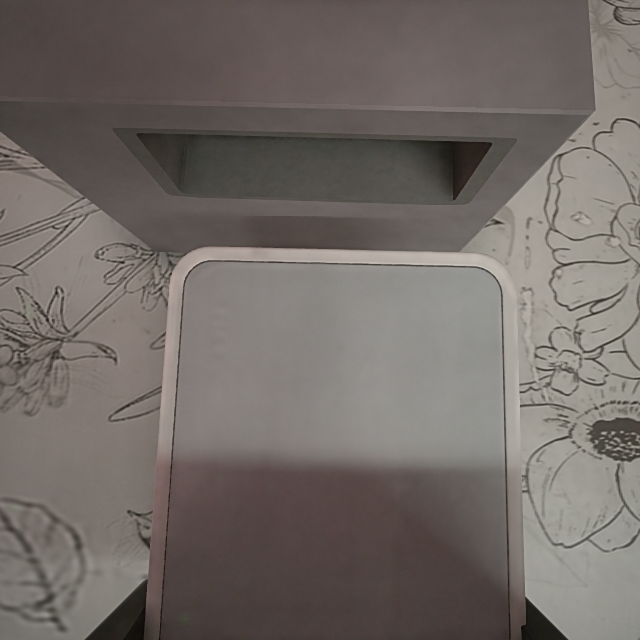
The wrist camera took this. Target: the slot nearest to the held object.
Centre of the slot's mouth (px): (314, 172)
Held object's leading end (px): (340, 263)
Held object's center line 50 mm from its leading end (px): (335, 500)
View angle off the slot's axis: 61 deg
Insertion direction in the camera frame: [0.05, -0.99, 0.16]
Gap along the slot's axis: 21 mm
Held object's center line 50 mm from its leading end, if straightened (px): (331, 503)

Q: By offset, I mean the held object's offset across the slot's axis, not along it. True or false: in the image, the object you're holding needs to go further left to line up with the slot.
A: True

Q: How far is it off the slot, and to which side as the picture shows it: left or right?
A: 7 mm to the right

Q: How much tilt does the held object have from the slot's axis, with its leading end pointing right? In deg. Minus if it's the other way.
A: -1

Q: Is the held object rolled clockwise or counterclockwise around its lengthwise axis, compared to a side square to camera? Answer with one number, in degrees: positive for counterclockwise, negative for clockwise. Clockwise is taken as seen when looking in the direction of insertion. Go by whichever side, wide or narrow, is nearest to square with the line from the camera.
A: -2

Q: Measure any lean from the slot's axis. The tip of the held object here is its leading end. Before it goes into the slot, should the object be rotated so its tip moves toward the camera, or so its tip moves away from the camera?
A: It should be rotated so its tip moves away from the camera.

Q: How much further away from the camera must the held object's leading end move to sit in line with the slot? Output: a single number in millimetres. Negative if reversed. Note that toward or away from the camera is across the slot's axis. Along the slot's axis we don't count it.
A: 0
